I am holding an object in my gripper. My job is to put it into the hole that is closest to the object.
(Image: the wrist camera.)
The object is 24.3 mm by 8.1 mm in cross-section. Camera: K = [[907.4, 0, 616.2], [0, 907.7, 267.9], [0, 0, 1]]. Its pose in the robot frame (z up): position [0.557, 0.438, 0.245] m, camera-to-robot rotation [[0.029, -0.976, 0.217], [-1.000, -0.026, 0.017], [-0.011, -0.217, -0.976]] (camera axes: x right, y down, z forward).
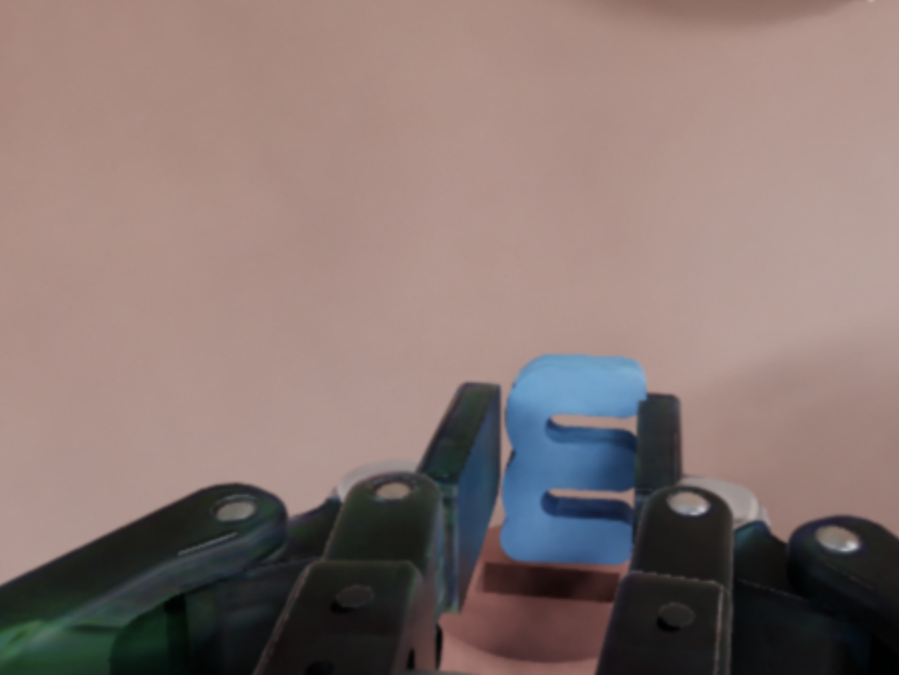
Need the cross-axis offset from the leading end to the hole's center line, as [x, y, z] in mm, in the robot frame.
[0.7, 3.1, -1.2]

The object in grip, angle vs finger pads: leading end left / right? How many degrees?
2° left

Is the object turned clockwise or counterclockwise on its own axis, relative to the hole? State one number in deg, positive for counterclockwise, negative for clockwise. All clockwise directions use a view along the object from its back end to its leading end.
2

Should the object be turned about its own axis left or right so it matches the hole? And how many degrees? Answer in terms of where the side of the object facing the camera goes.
2° left

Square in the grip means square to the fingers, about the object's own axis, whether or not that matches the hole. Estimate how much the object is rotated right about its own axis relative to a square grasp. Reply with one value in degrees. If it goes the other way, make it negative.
1

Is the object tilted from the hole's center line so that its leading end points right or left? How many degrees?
0°

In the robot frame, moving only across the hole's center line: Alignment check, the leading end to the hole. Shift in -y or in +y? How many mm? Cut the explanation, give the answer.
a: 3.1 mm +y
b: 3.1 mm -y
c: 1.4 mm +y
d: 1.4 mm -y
a

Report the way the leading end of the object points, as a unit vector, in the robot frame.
[-0.91, 0.05, -0.41]

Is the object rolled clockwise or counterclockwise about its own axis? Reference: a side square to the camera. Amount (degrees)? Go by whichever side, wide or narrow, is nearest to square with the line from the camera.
2° clockwise

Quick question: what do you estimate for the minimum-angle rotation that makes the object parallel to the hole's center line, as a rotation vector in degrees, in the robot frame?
[0, -1, 0]

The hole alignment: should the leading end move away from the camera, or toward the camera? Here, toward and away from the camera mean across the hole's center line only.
Away

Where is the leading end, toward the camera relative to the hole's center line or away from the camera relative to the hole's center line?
Toward

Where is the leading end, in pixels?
(567, 553)

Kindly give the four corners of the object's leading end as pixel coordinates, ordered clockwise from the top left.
(510, 538), (626, 546), (626, 569), (504, 561)

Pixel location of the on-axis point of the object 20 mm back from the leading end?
(573, 450)

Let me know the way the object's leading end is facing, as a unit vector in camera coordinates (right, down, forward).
[-0.07, 0.98, 0.21]

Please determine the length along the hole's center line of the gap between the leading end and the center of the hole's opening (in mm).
7.0

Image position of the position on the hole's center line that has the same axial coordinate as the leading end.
(550, 548)

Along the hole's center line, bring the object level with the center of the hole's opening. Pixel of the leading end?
(565, 587)

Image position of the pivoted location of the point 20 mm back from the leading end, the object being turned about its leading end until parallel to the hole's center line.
(572, 451)
